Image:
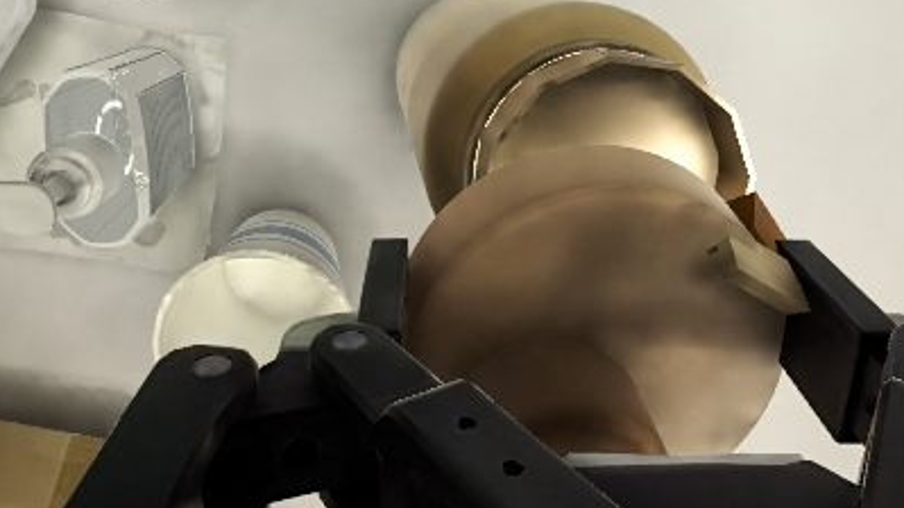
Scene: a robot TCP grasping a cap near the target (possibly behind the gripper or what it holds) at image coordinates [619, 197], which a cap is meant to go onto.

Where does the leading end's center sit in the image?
[574, 312]
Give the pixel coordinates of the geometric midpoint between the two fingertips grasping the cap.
[579, 264]
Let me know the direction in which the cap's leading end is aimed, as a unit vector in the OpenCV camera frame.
[-0.09, -0.39, 0.92]
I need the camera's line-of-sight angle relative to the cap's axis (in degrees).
33°
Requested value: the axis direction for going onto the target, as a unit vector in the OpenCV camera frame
[-0.10, -0.27, 0.96]
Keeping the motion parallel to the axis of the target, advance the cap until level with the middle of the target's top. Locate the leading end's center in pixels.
[547, 269]
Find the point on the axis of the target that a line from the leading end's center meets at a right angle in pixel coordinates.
[657, 230]
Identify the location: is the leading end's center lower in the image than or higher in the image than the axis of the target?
lower
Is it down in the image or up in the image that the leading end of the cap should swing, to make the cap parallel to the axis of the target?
down
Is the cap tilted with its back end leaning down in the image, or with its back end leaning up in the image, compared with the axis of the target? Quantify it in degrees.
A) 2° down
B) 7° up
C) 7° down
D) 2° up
C
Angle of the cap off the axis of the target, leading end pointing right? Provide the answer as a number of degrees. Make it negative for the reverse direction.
1
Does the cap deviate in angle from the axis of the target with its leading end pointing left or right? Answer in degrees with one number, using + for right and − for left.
1
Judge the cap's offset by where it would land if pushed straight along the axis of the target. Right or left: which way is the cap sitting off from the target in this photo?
left
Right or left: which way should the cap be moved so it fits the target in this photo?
right
